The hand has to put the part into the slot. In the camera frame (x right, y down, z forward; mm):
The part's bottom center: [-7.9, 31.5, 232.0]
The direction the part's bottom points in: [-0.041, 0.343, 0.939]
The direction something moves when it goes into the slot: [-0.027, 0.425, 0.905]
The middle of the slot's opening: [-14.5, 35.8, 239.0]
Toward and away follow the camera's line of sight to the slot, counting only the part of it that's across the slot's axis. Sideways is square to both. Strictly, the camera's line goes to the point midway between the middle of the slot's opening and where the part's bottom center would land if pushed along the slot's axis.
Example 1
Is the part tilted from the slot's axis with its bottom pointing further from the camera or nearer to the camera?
further
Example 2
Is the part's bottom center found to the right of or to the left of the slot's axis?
right
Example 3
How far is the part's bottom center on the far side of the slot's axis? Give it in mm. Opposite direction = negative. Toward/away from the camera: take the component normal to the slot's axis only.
0.5
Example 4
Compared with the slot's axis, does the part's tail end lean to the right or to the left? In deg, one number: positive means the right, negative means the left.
0
